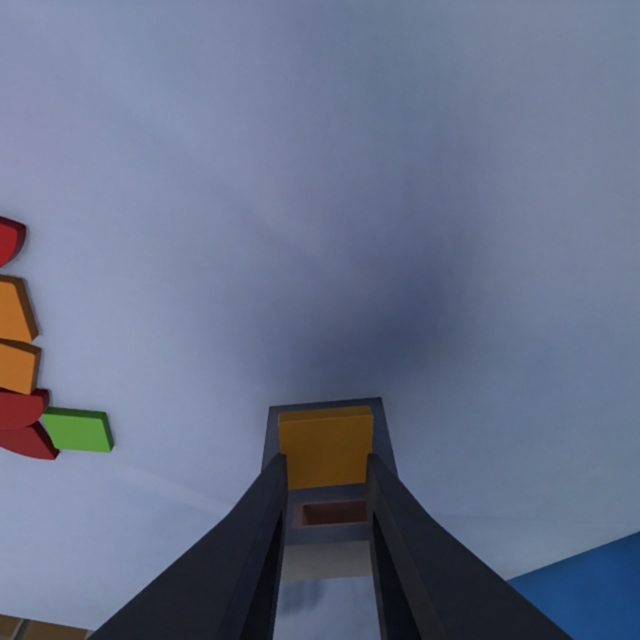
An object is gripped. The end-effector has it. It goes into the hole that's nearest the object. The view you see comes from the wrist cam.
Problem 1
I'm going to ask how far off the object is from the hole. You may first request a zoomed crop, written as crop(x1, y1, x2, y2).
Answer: crop(260, 400, 430, 570)
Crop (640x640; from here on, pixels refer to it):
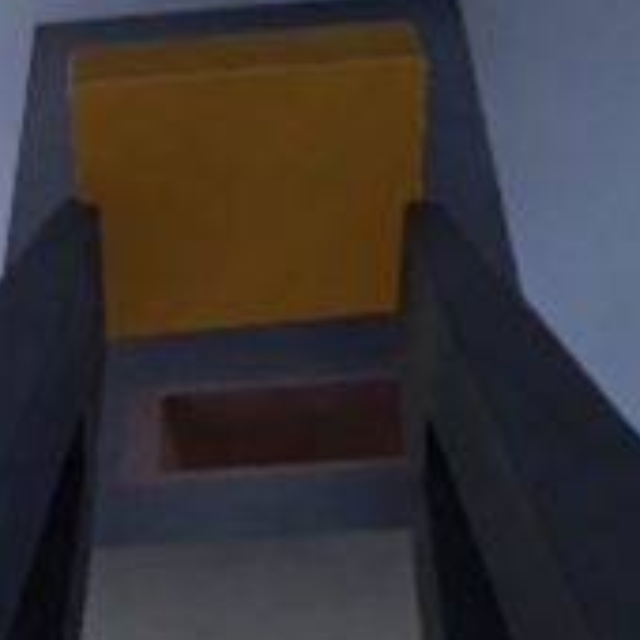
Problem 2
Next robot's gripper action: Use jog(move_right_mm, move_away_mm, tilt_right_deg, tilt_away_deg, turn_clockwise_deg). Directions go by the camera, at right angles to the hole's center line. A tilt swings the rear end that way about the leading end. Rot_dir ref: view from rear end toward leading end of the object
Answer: jog(3.7, 0.0, -6, -9, 5)
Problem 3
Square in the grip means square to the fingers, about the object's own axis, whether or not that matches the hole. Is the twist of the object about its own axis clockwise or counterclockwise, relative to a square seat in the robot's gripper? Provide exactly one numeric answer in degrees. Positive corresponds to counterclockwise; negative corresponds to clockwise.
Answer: 6
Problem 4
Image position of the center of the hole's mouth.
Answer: x=313, y=422
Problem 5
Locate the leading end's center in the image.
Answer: x=251, y=301
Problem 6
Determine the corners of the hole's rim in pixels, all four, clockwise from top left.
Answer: x=160, y=395, x=462, y=373, x=475, y=451, x=159, y=473
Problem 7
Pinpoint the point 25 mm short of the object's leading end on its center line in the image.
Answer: x=246, y=61
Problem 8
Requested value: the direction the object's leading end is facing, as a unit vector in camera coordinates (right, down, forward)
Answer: [0.02, 0.90, 0.43]
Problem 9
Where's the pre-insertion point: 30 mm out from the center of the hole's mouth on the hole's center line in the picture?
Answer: x=288, y=232
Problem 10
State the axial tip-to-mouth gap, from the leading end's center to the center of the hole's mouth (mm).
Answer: 21.3 mm
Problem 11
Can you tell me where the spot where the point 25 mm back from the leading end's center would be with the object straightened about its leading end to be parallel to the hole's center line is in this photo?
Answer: x=218, y=107
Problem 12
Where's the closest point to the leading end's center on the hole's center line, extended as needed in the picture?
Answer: x=296, y=293
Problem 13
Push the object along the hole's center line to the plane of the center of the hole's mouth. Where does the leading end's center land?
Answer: x=273, y=429
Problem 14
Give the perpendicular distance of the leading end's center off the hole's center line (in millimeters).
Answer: 3.7 mm
